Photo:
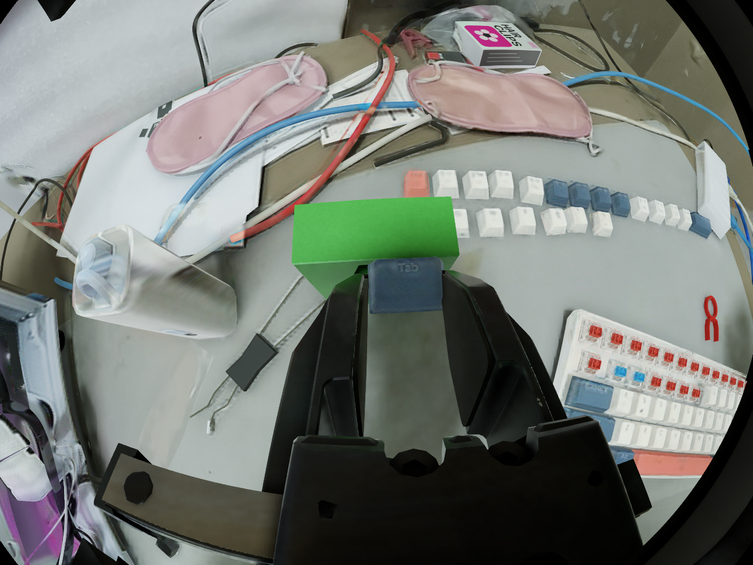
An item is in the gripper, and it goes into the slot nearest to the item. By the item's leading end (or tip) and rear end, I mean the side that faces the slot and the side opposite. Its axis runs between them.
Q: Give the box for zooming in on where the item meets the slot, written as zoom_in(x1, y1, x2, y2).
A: zoom_in(310, 160, 530, 380)
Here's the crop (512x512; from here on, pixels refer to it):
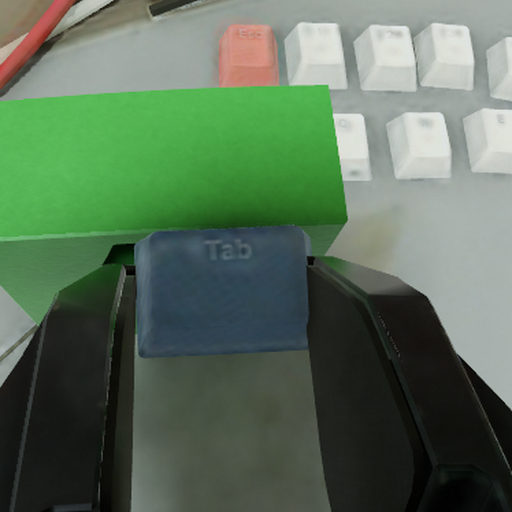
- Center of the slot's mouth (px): [189, 251]
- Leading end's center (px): [224, 230]
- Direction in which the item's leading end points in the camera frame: [-0.04, -0.98, 0.19]
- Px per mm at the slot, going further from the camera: 1.7
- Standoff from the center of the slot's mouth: 1 mm
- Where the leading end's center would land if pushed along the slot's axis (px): [223, 223]
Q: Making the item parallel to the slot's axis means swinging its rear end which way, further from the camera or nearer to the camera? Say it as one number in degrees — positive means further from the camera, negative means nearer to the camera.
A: -4
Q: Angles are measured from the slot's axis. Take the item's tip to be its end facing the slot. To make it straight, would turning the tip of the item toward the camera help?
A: No
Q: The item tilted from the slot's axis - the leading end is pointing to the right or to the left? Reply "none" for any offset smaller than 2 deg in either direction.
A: none
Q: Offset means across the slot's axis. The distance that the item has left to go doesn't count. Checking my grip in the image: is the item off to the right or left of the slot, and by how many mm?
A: Right, 6 mm
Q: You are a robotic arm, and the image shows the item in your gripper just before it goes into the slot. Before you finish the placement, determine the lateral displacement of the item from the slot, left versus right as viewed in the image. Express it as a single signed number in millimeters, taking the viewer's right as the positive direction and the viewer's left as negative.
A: +6 mm
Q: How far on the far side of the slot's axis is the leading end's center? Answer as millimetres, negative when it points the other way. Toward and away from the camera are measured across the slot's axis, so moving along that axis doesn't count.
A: -13
